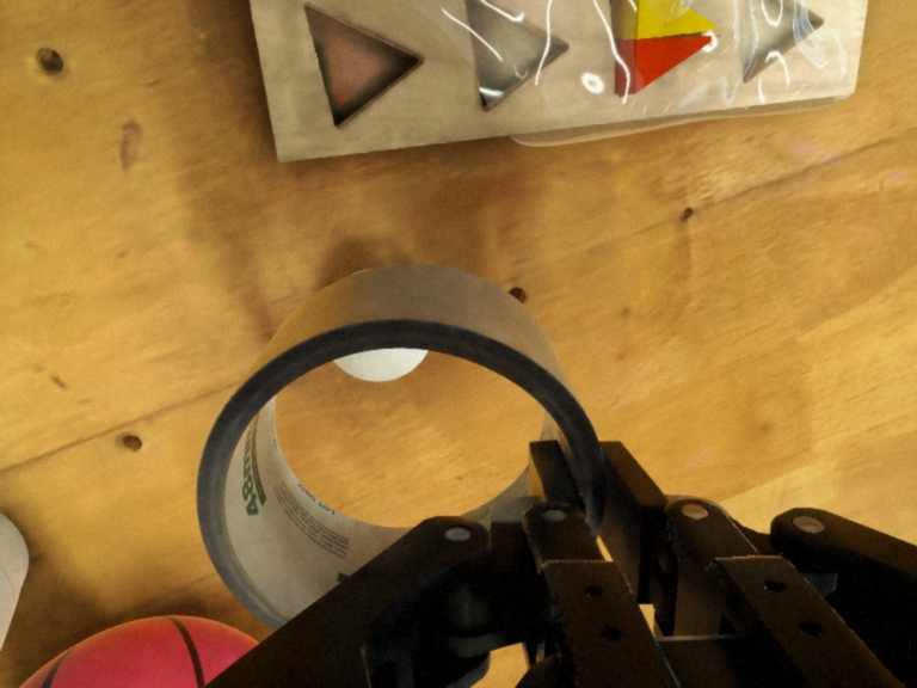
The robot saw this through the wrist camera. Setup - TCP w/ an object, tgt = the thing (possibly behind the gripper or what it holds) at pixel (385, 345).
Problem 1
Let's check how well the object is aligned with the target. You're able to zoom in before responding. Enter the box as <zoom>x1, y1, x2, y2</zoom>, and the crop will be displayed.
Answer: <zoom>160, 150, 630, 620</zoom>
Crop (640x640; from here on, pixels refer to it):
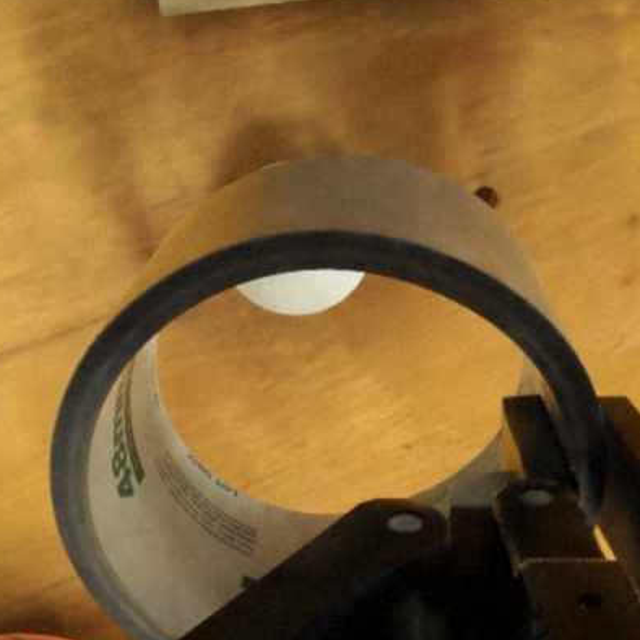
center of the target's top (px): [306, 266]
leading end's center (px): [337, 358]
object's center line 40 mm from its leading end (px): [326, 460]
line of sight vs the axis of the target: 23°
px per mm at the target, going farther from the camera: 3.8
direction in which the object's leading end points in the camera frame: [-0.02, -0.34, 0.94]
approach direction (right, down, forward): [-0.23, -0.37, 0.90]
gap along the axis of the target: 32.1 mm
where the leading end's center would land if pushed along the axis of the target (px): [315, 297]
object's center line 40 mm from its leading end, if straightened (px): [375, 465]
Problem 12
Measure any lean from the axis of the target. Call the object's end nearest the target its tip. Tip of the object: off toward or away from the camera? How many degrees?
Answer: Away, 6°
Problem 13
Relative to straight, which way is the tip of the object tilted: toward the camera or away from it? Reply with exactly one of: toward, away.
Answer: away
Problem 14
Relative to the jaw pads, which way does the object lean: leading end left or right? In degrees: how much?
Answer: 0°
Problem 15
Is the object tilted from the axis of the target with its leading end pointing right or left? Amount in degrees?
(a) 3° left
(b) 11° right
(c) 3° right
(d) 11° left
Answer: b
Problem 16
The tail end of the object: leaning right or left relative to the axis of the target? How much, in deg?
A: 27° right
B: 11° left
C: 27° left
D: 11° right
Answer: B
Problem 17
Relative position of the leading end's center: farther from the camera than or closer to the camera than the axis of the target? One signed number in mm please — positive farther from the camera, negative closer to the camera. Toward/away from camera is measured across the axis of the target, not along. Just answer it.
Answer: 8.6
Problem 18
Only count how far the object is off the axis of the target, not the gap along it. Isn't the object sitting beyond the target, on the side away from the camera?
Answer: Yes
